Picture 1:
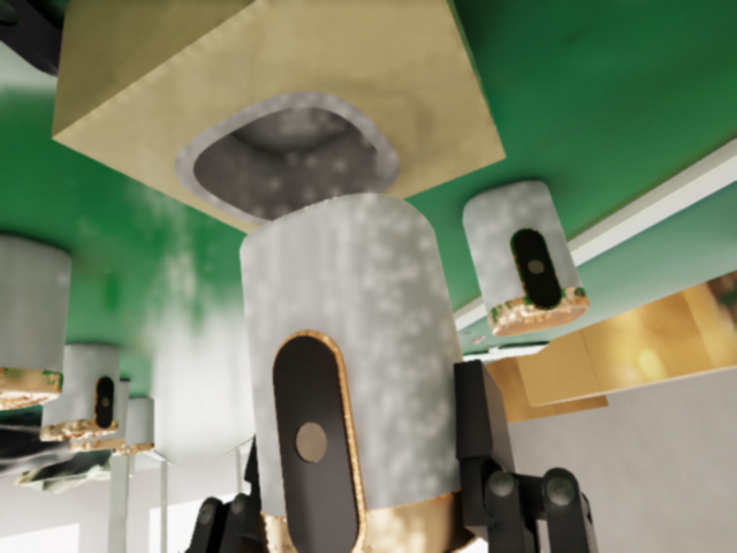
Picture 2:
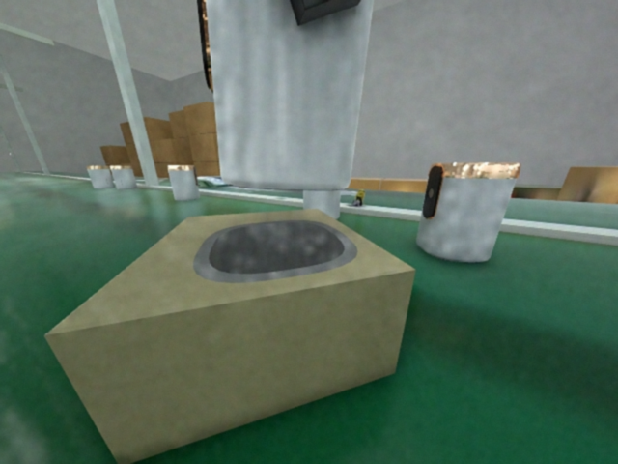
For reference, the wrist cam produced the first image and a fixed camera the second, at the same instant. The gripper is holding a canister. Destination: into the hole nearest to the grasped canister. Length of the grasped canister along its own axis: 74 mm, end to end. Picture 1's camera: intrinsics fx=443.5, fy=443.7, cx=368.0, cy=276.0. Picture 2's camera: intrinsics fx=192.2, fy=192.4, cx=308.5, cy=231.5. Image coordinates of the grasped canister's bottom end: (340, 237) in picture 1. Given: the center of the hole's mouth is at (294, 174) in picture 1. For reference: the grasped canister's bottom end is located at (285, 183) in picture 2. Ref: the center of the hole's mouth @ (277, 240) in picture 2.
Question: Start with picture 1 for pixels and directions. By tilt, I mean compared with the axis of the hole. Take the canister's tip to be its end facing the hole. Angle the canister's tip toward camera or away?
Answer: away
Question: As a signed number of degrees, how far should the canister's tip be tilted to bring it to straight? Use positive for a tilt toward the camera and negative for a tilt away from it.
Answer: -4°
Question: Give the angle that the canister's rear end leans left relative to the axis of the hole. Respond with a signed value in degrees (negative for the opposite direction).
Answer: 0
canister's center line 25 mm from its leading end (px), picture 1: (354, 324)
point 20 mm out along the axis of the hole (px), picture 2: (274, 190)
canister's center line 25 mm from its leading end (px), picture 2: (286, 116)
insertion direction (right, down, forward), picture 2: [0.00, 0.95, 0.32]
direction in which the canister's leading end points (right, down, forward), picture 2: [-0.06, 0.94, 0.33]
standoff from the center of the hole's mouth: 22.1 mm
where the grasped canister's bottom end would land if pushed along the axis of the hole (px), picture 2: (287, 232)
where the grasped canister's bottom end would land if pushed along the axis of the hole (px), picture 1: (330, 171)
